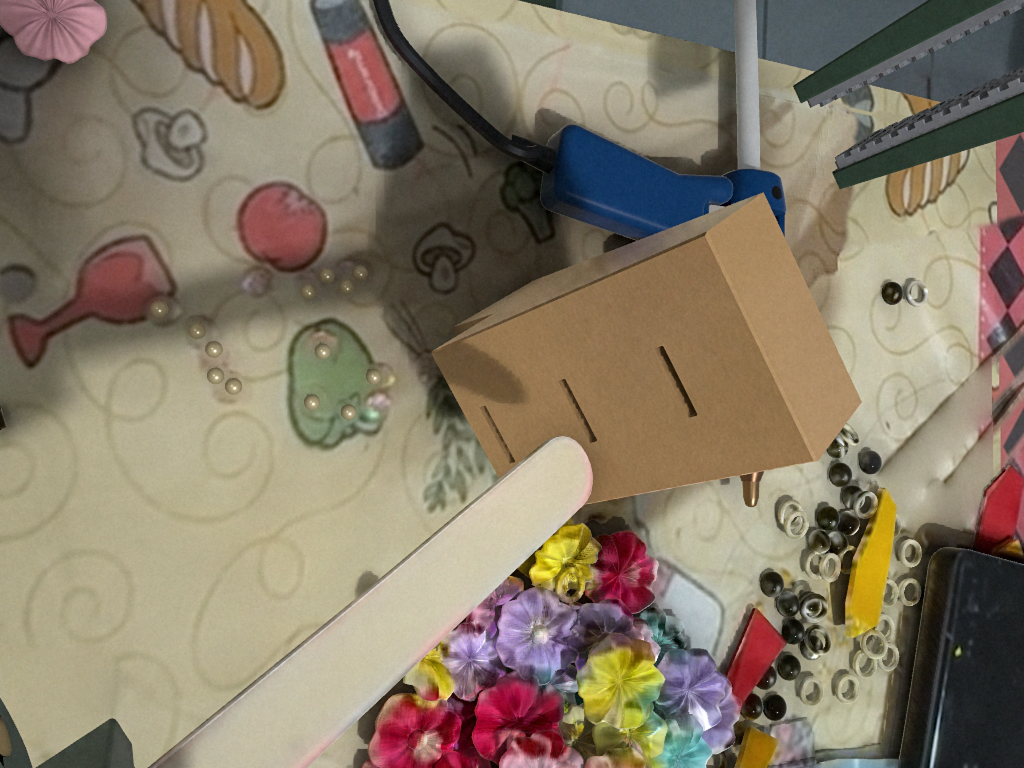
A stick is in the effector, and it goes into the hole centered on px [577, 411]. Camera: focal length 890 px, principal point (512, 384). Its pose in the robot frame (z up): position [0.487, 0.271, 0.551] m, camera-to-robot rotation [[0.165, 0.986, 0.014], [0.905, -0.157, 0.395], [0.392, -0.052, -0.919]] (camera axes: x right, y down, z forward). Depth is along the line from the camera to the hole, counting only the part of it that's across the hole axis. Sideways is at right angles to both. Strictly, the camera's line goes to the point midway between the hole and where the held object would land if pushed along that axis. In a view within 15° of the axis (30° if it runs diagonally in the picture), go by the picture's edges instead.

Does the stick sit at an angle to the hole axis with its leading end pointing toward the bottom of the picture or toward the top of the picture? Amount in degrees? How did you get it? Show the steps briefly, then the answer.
Leading end at (584, 455)
50 mm back along its center line: (415, 605)
If it were straight, that would be at (415, 606)
The difference has a component of 1.1 px toward the top of the picture
At about 6.29 px/mm, that's 1.1 / 6.29 = 0.2 mm
Its rear end leans asin(0.2 / 50) = 0° that way
=> 0 degrees
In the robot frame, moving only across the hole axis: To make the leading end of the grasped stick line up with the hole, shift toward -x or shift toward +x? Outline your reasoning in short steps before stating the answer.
Move toward the bottom of the picture ≈ -7.9 mm, along [0.85, 0.43, 0.30]
Move further from the camera ≈ 5.3 mm, along [0.42, -0.22, -0.88]
x: -7.9 × 0.85 + 5.3 × 0.42 = -4.5 mm
=> -x
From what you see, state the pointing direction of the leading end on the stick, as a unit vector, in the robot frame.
[-0.31, 0.88, -0.37]
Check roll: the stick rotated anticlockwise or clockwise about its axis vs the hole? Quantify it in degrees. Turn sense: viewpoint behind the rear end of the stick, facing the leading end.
1 degree clockwise
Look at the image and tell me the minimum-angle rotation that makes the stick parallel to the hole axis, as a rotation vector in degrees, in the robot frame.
[0, 0, 0]
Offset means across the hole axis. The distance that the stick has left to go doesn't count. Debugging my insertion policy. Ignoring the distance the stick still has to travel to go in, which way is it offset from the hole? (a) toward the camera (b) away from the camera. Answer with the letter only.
a
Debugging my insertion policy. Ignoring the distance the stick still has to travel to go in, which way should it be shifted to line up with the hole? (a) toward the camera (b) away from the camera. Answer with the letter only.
b
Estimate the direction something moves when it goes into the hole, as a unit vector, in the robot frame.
[-0.31, 0.88, -0.37]
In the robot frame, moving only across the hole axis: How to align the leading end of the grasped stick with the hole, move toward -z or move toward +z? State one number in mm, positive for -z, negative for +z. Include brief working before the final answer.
Move toward the bottom of the picture ≈ -7.9 mm, along [0.85, 0.43, 0.30]
Move further from the camera ≈ 5.3 mm, along [0.42, -0.22, -0.88]
z: -7.9 × 0.3 + 5.3 × -0.88 = -7.0 mm
=> 7.0
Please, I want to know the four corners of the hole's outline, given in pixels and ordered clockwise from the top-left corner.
(557, 380), (565, 378), (597, 441), (590, 442)
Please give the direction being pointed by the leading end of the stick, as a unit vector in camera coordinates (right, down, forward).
[0.60, -0.42, 0.68]
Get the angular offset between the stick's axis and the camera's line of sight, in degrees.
46
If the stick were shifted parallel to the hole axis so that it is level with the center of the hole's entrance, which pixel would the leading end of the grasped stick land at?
(616, 427)
